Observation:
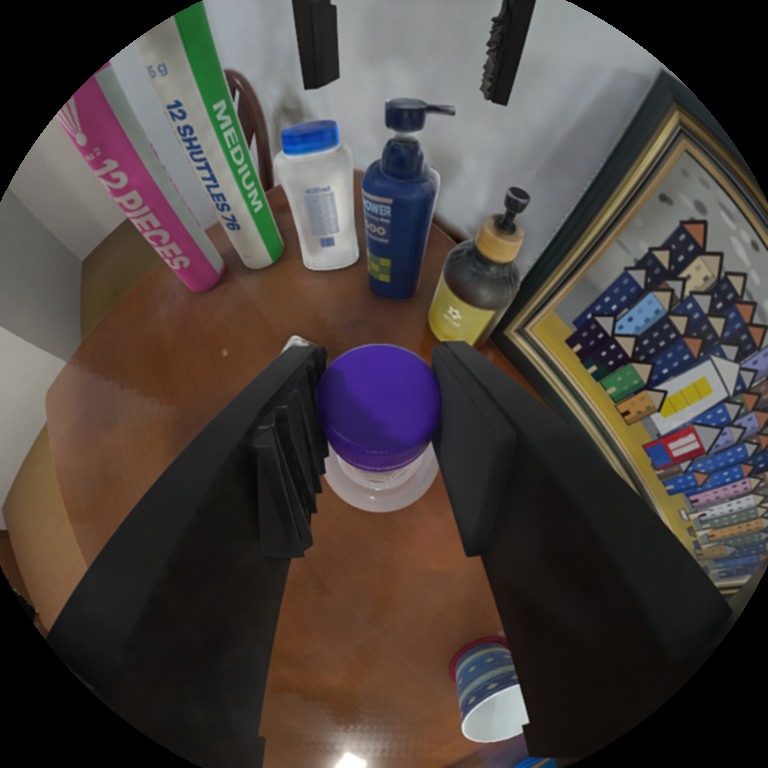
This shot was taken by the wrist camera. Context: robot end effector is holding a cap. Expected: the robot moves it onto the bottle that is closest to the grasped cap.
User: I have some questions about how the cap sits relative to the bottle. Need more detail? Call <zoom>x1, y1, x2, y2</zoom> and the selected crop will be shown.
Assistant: <zoom>260, 310, 480, 530</zoom>
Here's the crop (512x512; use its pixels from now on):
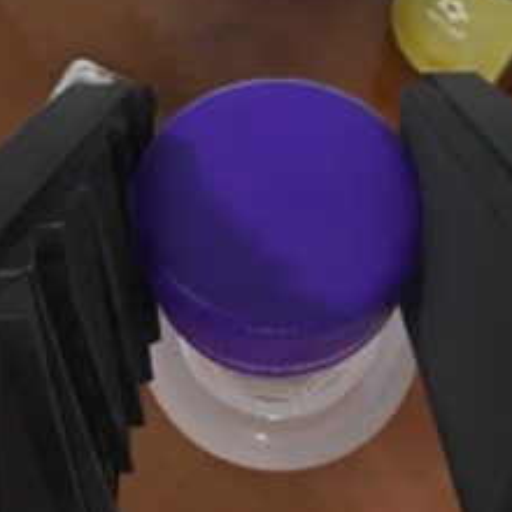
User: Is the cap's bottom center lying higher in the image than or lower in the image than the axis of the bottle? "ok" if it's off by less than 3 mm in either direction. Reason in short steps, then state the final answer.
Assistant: Bottom at (278, 259), bottle at (276, 305)
Gap along the axis ≈ 4.9 mm
Pushed straight on, it lands at (278, 265)
Its miss has a component of 40.0 px up in the image
Scale that way ≈ 7.9 px/mm
Offset = 40.0 / 7.9 = 5.1 mm
Answer: Higher
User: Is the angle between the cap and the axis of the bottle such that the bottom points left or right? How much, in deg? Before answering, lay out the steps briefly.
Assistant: Bottom at (278, 259)
10 mm back along its center line: (277, 219)
If it were straight, that would be at (277, 243)
The difference has a component of 0.2 px right
At about 9.51 px/mm, that's 0.2 / 9.51 = 0.0 mm
Its upper end leans asin(0.0 / 10) = 0° that way
Answer: 0°
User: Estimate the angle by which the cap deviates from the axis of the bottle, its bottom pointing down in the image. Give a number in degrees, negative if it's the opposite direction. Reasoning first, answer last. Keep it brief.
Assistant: Bottom at (278, 259)
10 mm back along its center line: (277, 219)
If it were straight, that would be at (277, 243)
The difference has a component of 24.9 px up in the image
At about 9.31 px/mm, that's 24.9 / 9.31 = 2.7 mm
Its upper end leans asin(2.7 / 10) = 16° that way, so its bottom points down in the image
Answer: 16
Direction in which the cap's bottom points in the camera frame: [-0.01, 0.53, 0.85]
